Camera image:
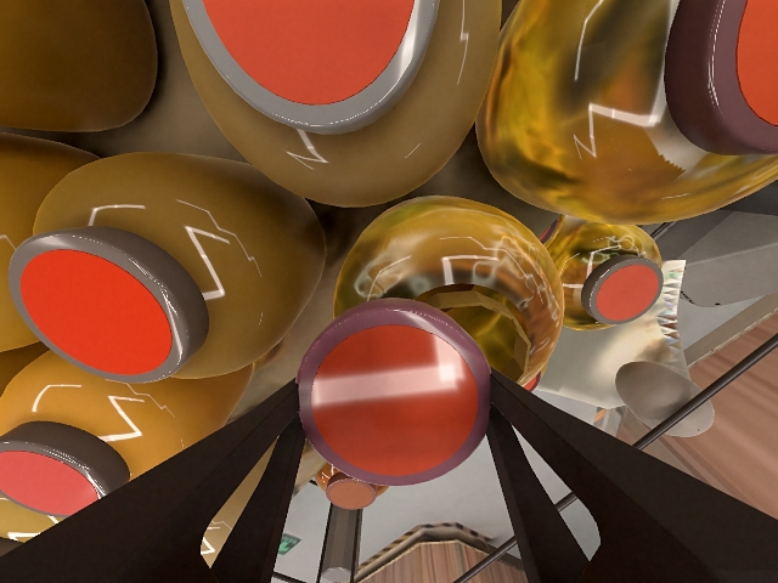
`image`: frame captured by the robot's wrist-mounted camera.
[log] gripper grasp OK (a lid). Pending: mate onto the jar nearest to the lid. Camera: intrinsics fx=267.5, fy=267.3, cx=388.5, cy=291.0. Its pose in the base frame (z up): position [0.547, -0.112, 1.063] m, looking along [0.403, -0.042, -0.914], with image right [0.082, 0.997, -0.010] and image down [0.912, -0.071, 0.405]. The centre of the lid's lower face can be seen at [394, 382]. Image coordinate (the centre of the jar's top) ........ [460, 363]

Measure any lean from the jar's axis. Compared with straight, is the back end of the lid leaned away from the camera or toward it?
Toward the camera
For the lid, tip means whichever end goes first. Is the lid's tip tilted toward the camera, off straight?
No.
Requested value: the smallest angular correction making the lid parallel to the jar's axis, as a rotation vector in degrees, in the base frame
[1, 13, 0]
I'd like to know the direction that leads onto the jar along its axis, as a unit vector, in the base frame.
[0.00, 0.00, -1.00]
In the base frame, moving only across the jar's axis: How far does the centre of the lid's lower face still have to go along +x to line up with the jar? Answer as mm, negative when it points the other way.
1.9
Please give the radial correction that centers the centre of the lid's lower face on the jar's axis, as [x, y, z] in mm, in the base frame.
[1.9, 30.0, 0.0]
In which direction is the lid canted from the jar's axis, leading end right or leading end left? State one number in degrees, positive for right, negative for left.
-3
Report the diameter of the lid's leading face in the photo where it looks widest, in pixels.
175
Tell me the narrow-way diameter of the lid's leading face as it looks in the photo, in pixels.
160
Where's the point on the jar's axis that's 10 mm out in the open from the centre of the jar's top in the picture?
[466, 379]
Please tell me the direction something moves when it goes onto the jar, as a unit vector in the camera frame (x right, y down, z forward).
[0.01, -0.41, 0.91]
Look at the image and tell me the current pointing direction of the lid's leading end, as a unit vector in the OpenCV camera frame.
[0.01, -0.18, 0.98]
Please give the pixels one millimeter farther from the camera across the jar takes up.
1.8
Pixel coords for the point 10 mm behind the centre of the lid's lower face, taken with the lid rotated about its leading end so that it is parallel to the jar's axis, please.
[394, 401]
